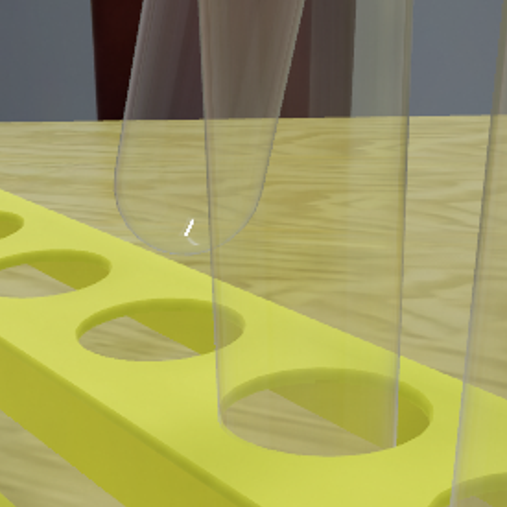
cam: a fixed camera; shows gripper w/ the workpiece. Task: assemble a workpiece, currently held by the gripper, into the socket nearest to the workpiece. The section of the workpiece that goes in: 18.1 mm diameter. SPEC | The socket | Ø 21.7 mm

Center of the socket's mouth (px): (159, 328)
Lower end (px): (173, 252)
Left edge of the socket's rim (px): (77, 332)
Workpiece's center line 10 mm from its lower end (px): (188, 174)
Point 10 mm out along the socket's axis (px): (156, 256)
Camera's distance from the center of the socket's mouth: 15.8 cm
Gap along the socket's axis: 10.0 mm
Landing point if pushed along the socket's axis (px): (175, 325)
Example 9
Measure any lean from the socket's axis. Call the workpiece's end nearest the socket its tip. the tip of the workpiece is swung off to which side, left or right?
left
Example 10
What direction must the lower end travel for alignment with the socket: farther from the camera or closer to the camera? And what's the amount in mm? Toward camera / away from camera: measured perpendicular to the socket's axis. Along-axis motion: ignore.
0.7 mm closer
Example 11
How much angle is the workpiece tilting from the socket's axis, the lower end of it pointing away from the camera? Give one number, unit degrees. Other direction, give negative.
-6
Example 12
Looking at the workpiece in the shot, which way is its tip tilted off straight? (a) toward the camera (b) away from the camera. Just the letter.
a
